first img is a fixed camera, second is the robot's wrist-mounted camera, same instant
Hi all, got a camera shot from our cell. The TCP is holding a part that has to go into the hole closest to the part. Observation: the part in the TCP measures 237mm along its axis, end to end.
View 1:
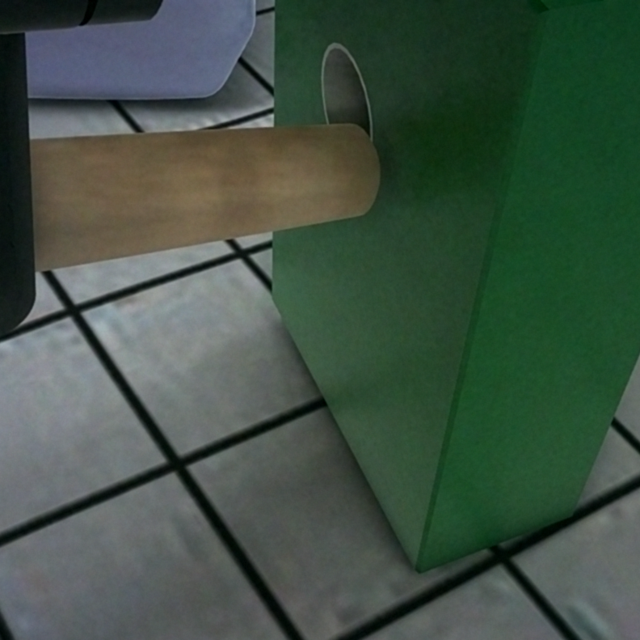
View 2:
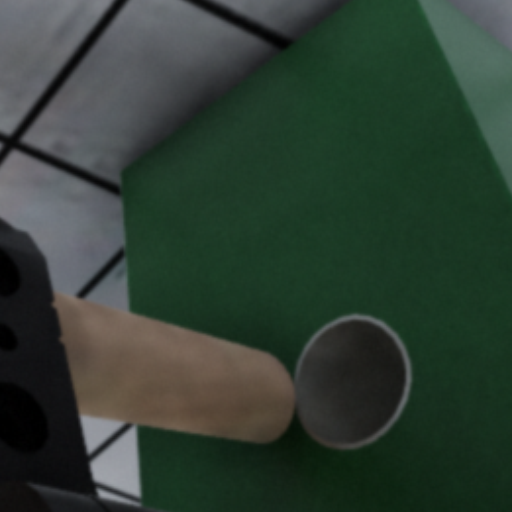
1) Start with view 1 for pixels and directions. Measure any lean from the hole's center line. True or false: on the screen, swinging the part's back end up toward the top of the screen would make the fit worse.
True
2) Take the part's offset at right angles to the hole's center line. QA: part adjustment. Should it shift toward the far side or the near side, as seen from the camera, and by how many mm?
Far side, 8.0 mm
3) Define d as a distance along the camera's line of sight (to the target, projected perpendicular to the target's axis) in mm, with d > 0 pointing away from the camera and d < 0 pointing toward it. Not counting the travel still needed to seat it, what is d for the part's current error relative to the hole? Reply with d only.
-8.0
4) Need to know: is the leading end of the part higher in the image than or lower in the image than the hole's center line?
Lower
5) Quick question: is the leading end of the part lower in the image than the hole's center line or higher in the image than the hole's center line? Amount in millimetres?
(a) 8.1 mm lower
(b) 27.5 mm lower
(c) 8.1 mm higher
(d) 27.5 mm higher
a
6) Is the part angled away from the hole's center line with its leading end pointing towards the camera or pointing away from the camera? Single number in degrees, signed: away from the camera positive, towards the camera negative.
12.0
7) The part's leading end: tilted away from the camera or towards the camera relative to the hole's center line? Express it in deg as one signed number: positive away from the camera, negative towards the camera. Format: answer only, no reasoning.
12.0
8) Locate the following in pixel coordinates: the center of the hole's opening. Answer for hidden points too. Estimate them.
(346, 110)
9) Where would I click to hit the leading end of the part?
(360, 169)
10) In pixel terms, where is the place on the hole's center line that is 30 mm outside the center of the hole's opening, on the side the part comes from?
(136, 152)
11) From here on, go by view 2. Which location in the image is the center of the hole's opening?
(348, 379)
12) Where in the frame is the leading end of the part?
(265, 397)
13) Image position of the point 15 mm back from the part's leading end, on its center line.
(183, 378)
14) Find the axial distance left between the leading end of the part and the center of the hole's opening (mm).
2.8 mm
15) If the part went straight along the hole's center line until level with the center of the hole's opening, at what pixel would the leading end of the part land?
(279, 405)
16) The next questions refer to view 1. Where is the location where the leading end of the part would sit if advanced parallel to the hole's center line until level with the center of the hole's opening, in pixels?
(378, 165)
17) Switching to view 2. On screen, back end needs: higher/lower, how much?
Higher, 12.1°
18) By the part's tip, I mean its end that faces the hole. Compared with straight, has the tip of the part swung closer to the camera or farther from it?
farther
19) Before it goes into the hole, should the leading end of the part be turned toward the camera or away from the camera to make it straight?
toward
